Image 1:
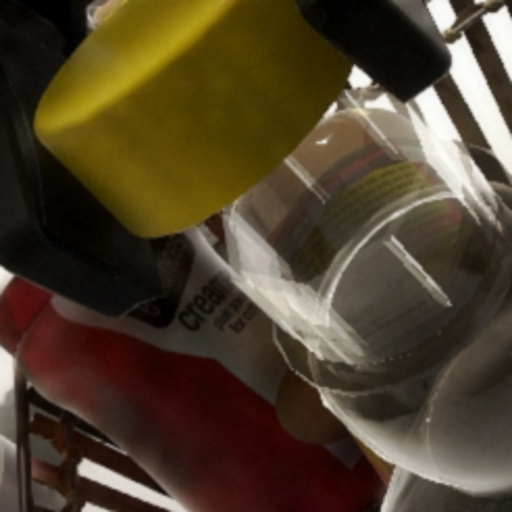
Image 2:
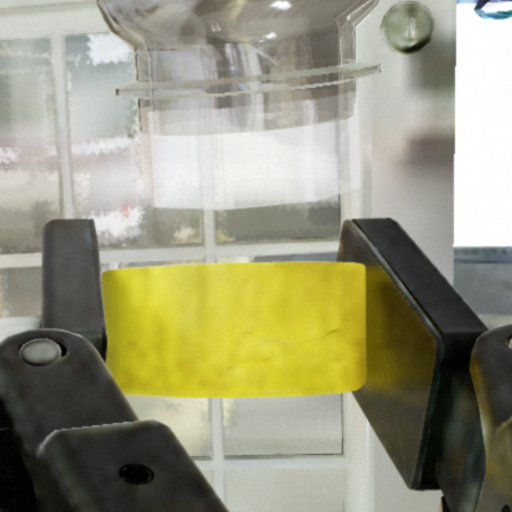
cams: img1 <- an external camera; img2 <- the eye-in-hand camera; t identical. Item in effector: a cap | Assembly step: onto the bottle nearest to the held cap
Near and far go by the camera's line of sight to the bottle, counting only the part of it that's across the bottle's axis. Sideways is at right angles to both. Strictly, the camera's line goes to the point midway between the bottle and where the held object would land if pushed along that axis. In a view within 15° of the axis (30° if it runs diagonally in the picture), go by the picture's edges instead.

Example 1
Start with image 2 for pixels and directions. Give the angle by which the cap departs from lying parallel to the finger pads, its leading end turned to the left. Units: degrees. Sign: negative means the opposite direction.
1

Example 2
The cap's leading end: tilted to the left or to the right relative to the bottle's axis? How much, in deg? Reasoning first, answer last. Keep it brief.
Leading end at [230, 268]
10 mm back along its center line: [232, 343]
If it were straight, that would be at [233, 341]
The difference has a component of 1.3 px to the left
At about 7.6 px/mm, that's 1.3 / 7.6 = 0.2 mm
Its tail end leans asin(0.2 / 10) = 1° that way, so its leading end points to the right
Answer: 1° right

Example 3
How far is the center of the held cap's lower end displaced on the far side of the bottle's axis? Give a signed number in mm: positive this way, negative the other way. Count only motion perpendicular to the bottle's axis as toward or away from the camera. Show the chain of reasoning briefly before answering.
Image 2: leading end at [230, 268], bottle at [248, 193]
Image 1: leading end at [242, 122], bottle at [324, 184]
Let g be the gap along the axis, d the offset away from image 2's camera, and s the offset to the right in image 2
s ≈ -2.8 mm
In image 2 it looks 9.8 mm out along the axis: 0.99 g - 0.14 d = 9.8
In image 1 it looks 11.4 mm out along the axis: 0.79 g - 0.61 d - 0.08 s = 11.4
Solving: g = 8.9 mm, d = -6.7 mm
Answer: -6.7

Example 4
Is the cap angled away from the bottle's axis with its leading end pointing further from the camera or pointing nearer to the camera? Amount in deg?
14° further

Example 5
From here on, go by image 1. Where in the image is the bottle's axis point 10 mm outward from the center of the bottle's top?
[273, 131]

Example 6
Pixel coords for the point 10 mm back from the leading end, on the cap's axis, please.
[184, 60]

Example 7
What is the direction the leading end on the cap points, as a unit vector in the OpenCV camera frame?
[0.61, 0.72, 0.33]

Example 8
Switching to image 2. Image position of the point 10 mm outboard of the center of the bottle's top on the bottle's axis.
[251, 265]

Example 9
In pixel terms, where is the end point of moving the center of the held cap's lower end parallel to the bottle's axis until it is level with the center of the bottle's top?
[227, 201]

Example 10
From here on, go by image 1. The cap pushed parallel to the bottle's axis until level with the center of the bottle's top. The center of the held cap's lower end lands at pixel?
[286, 168]
